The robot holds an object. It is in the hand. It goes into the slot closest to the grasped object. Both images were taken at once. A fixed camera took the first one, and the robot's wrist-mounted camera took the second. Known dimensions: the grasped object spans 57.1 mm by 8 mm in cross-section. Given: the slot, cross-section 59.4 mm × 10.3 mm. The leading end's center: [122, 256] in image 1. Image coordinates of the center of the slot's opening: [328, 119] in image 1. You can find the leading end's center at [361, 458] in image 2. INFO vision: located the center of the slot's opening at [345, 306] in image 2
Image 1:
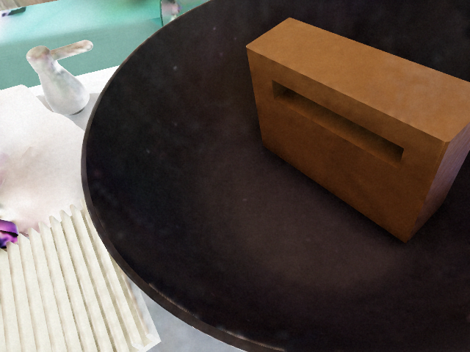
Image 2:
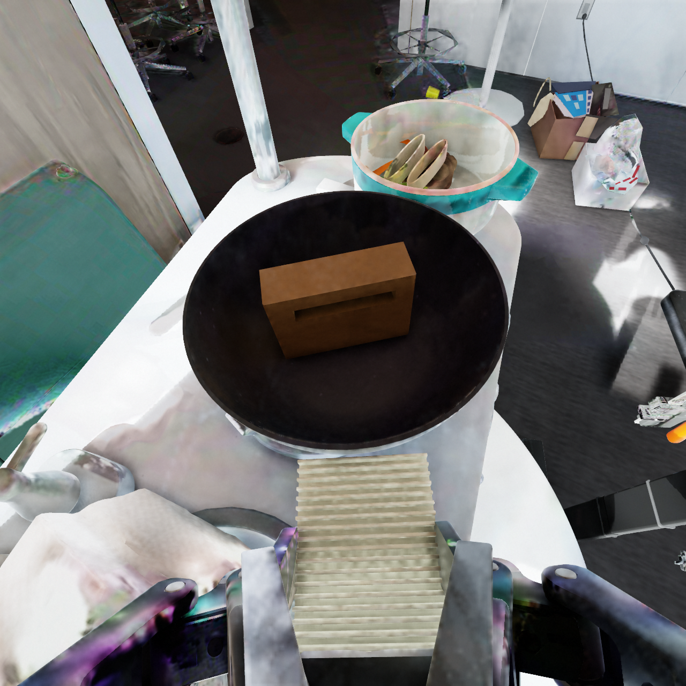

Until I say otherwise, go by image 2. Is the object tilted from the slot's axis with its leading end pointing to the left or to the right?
right

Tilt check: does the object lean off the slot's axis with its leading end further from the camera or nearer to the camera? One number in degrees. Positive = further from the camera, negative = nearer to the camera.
-0.1
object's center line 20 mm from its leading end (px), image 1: [62, 293]
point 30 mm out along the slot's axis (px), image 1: [271, 167]
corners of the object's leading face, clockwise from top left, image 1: [92, 191], [103, 204], [161, 341], [149, 333]
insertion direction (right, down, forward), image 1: [0.75, -0.59, 0.30]
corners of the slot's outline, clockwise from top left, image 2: [292, 311], [395, 290], [395, 301], [295, 321]
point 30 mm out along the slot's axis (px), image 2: [355, 350]
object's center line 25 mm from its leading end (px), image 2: [365, 519]
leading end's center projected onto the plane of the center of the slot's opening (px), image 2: [329, 308]
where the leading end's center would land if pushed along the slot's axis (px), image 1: [310, 108]

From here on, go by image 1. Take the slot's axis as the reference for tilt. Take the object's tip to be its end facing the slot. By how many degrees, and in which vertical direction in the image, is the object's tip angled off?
7.2° down

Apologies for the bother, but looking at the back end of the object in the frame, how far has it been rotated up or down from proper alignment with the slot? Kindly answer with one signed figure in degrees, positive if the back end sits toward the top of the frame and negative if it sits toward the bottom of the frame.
+7.2°
